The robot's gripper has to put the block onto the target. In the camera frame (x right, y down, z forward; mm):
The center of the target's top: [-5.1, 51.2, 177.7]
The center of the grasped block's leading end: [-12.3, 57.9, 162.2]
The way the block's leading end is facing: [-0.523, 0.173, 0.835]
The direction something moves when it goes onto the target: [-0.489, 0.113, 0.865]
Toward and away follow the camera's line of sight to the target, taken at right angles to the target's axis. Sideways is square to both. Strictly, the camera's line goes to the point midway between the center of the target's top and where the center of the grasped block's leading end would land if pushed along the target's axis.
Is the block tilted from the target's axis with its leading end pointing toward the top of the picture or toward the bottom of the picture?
down
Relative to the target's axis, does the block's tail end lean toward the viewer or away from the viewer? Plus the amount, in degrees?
1 degree away
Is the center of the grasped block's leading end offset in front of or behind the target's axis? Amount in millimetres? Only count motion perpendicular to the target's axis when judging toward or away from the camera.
9.0 mm in front
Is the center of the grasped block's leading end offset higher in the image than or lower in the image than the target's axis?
lower
